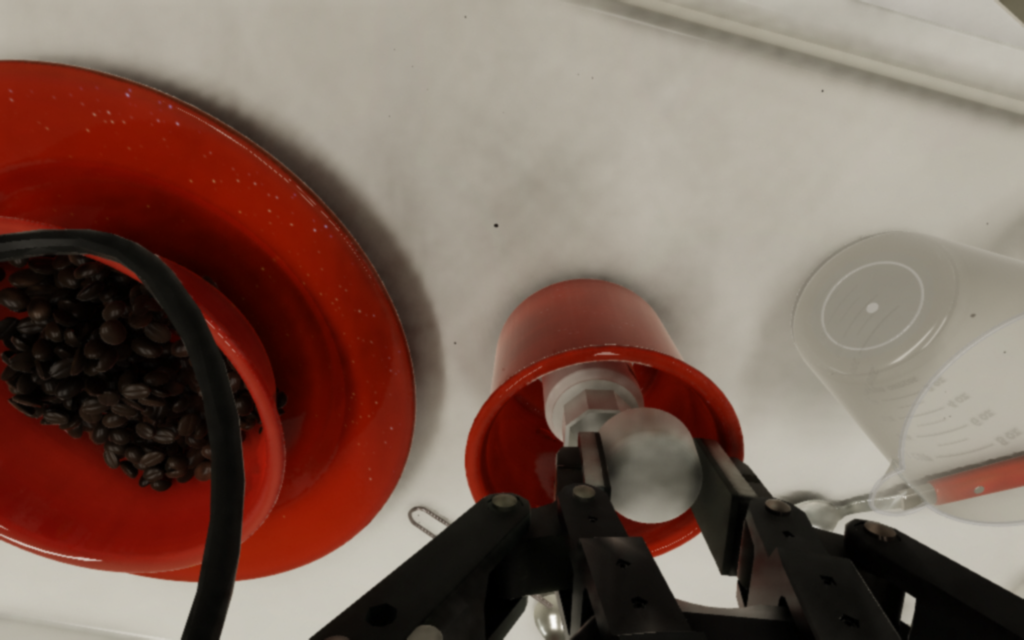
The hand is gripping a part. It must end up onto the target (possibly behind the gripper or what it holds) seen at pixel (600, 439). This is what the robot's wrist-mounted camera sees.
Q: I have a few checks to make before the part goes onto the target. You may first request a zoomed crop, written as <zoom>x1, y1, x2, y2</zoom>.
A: <zoom>540, 360, 760, 580</zoom>
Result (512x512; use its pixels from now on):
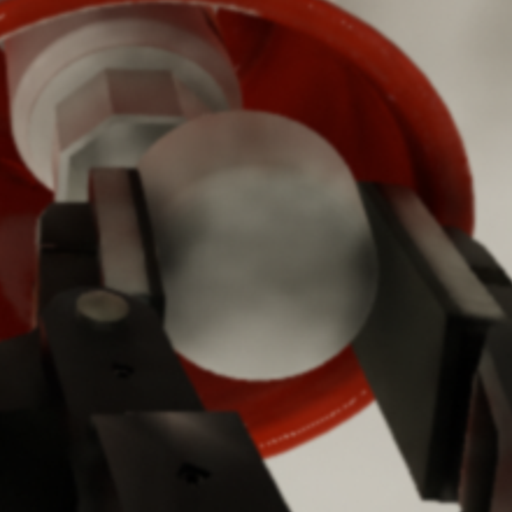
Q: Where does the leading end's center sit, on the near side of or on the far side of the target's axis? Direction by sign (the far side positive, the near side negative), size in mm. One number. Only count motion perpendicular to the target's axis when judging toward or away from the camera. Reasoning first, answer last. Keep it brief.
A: Leading end at [239, 219], target at [141, 184]
Gap along the axis ≈ 14.4 mm
Pushed straight on, it lands at [219, 154]
Its miss has a component of 12.6 px to the near side
Scale that way ≈ 5.47 px/mm
Offset = 12.6 / 5.47 = 2.3 mm
So: -2.3
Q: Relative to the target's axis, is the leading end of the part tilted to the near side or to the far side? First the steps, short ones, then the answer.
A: Leading end at [239, 219]
10 mm back along its center line: [252, 259]
If it were straight, that would be at [255, 271]
The difference has a component of 11.5 px to the near side
At about 6.04 px/mm, that's 11.5 / 6.04 = 1.9 mm
Its back end leans asin(1.9 / 10) = 11° that way, so its leading end points to the far side
So: far side
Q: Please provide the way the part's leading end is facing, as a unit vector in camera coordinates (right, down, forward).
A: [0.09, -0.25, 0.96]
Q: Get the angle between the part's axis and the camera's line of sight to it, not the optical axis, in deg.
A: 30 degrees
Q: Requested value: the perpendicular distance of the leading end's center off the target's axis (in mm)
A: 12.3 mm
